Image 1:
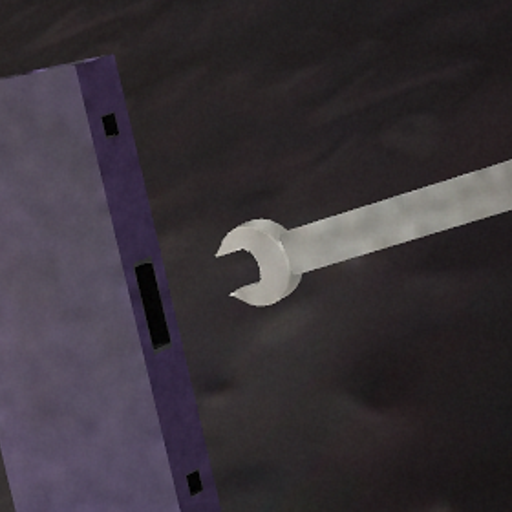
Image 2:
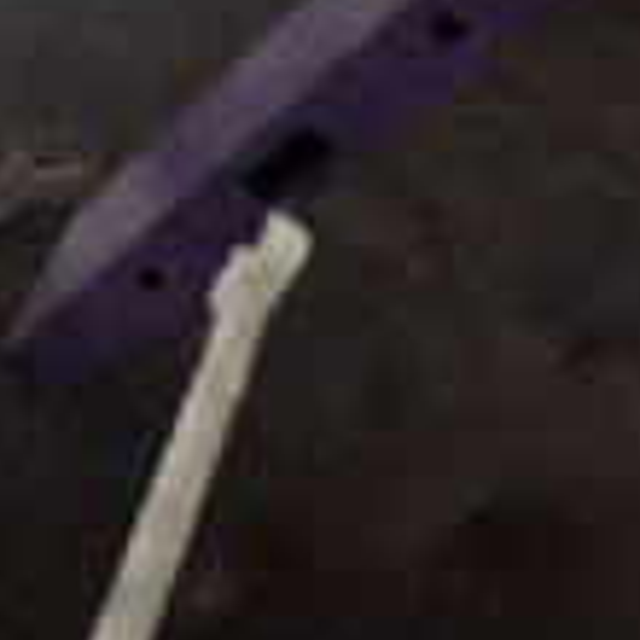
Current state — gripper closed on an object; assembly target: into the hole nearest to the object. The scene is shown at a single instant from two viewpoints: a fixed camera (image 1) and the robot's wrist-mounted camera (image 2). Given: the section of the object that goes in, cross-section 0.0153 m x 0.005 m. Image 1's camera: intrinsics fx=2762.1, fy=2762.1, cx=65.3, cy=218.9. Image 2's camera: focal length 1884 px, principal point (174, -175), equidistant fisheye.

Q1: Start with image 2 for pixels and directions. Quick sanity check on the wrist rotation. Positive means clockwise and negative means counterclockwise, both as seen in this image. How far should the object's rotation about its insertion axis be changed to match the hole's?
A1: 4°
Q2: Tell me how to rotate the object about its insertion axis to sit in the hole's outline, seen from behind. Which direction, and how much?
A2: Clockwise, 4 degrees
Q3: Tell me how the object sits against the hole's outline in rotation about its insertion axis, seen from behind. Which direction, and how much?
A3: Counterclockwise, 4 degrees
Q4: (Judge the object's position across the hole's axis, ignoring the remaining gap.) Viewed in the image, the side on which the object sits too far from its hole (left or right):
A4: Right
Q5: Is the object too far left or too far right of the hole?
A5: right
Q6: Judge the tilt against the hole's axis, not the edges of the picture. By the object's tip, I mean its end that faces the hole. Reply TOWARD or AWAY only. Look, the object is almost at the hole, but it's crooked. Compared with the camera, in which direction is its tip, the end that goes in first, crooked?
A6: AWAY
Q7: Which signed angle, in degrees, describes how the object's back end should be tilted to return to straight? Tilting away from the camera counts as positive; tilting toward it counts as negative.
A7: +7°
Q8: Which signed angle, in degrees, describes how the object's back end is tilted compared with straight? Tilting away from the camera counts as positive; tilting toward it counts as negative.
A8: -7°
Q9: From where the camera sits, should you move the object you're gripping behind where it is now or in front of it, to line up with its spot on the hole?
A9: Behind
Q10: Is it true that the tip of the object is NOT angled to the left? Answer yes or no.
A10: no
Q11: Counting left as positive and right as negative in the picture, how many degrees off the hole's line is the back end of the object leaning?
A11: -2°
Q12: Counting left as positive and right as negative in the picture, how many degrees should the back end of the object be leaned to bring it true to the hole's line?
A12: 2°
